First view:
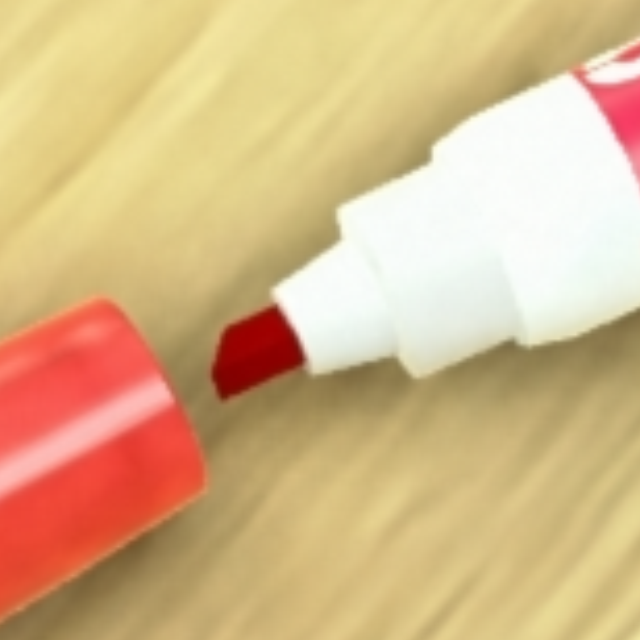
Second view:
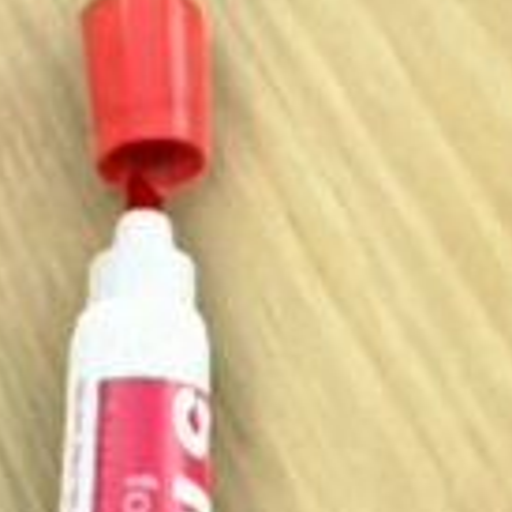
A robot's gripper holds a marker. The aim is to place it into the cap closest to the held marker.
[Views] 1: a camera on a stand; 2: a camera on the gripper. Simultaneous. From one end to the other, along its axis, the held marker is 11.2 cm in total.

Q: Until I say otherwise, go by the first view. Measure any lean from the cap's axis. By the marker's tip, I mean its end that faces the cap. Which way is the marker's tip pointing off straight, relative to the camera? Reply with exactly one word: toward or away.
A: away
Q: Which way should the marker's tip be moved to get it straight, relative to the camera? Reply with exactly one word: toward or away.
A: toward
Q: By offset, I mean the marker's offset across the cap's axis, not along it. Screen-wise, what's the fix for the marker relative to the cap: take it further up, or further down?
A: Take it further up on the screen.
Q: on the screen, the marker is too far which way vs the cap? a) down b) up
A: a
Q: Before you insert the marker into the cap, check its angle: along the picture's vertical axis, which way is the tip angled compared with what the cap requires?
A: Up
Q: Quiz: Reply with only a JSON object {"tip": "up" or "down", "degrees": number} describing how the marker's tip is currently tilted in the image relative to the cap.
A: {"tip": "up", "degrees": 4}
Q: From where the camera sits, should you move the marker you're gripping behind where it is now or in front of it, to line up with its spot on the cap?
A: Behind
